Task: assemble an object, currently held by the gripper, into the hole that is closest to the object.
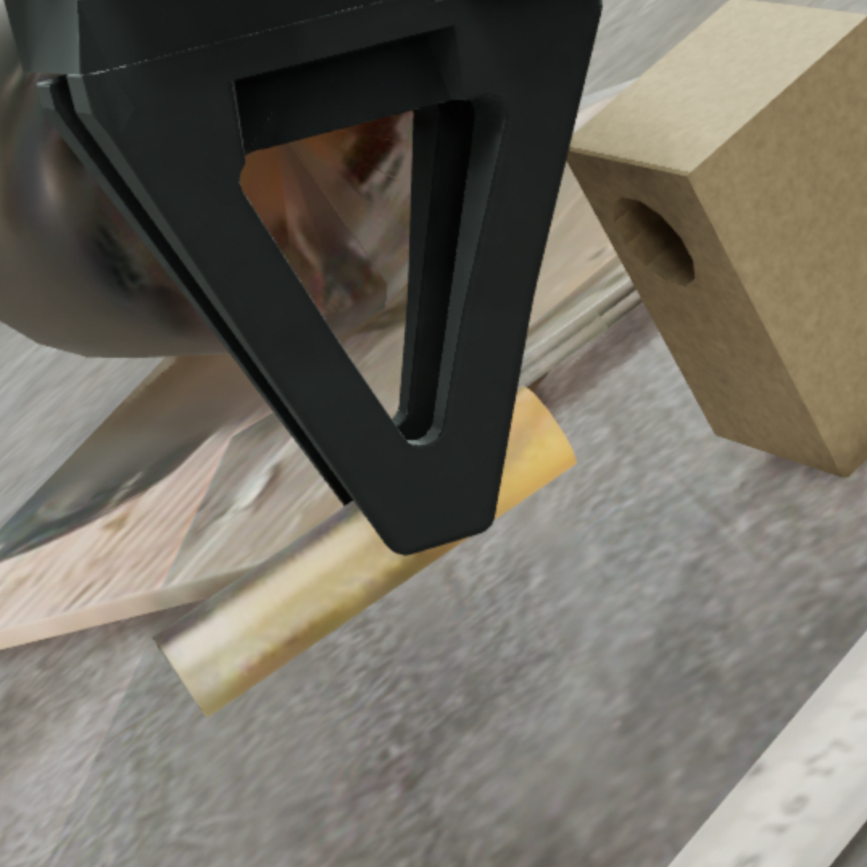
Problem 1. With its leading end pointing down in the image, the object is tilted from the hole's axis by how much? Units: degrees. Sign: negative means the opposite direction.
7
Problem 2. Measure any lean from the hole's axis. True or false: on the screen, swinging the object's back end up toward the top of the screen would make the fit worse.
True
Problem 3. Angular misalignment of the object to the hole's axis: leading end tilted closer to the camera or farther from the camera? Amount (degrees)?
9° closer
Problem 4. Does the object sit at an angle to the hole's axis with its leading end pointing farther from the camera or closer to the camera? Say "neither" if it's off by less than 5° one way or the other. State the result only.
closer
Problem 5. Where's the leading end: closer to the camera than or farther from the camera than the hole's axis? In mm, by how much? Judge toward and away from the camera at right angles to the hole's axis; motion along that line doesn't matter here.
3 mm closer
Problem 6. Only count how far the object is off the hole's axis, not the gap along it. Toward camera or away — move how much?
3 mm away from the camera.
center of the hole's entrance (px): (653, 241)
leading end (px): (547, 425)
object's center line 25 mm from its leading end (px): (402, 525)
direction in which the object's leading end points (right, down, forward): [0.81, -0.55, 0.18]
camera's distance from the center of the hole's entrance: 40.4 cm
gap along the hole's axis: 32 mm
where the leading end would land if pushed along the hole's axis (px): (703, 284)
